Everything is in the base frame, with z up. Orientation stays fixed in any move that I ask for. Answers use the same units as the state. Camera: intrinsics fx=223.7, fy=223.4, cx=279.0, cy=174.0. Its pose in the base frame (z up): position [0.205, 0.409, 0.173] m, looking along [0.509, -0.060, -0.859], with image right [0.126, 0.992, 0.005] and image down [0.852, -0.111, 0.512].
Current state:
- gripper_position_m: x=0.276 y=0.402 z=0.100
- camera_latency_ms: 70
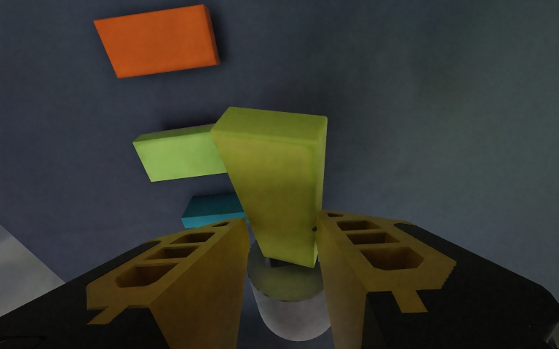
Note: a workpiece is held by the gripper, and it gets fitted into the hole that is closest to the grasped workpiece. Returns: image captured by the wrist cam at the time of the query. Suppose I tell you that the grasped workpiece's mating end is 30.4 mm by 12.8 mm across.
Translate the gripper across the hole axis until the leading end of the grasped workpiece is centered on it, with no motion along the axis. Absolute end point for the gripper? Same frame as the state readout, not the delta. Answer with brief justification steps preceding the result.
Now at x=0.276 y=0.402 z=0.100
Move by x=0.000 y=0.000 z=-0.004
x: 0.276 + 0.000 = 0.276
y: 0.402 + 0.000 = 0.402
z: 0.100 - 0.004 = 0.096
So: x=0.276 y=0.402 z=0.096
